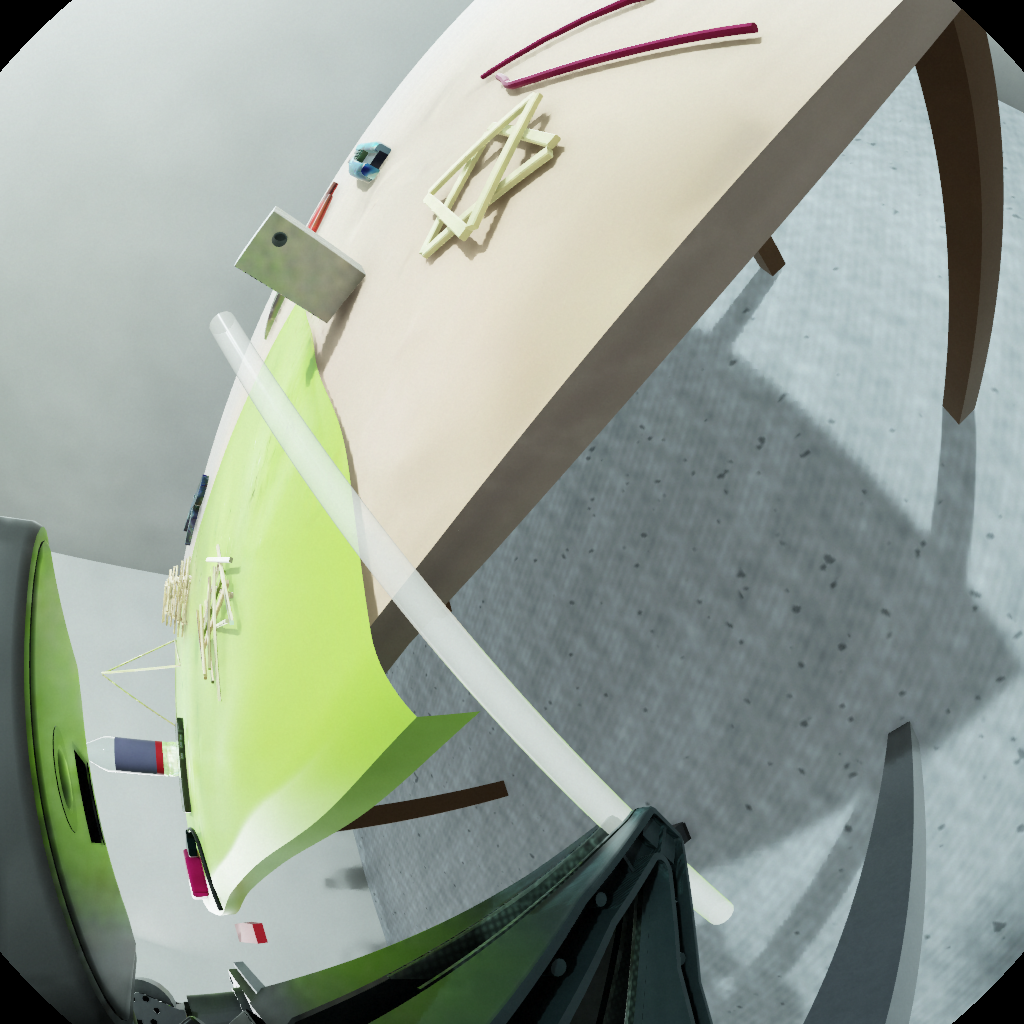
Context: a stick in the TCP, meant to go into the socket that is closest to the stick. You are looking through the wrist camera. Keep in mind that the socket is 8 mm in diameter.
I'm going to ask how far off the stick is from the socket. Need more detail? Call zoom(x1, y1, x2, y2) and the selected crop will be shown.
zoom(120, 200, 340, 420)
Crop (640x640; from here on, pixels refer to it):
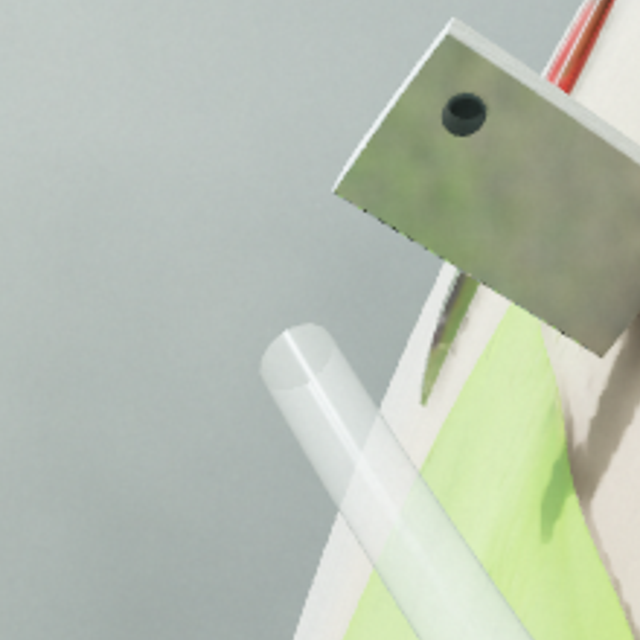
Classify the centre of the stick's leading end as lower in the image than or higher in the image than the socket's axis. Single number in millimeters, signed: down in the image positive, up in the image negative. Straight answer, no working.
-5.8
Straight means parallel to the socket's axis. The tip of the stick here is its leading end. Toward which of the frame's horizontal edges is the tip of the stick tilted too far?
Toward the top edge
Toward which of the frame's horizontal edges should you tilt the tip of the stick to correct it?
Toward the bottom edge
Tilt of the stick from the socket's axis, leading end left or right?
Left
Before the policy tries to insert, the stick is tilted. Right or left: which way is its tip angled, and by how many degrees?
Left, 21 degrees
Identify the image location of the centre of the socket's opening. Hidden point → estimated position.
(464, 114)
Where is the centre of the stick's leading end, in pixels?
(296, 357)
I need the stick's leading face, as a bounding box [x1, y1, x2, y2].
[260, 323, 332, 390]
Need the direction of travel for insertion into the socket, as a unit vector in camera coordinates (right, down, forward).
[-0.38, -0.68, 0.62]
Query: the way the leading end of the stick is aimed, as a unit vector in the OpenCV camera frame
[-0.65, -0.76, 0.10]
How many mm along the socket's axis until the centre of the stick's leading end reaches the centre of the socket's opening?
Unclear from nearly end-on: probably 111 to 138 mm. A look from the side would settle it.
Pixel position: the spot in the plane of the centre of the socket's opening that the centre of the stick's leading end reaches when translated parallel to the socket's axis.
(404, 99)
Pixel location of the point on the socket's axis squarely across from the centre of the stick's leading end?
(411, 380)
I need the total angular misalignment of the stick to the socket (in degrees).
34 deg
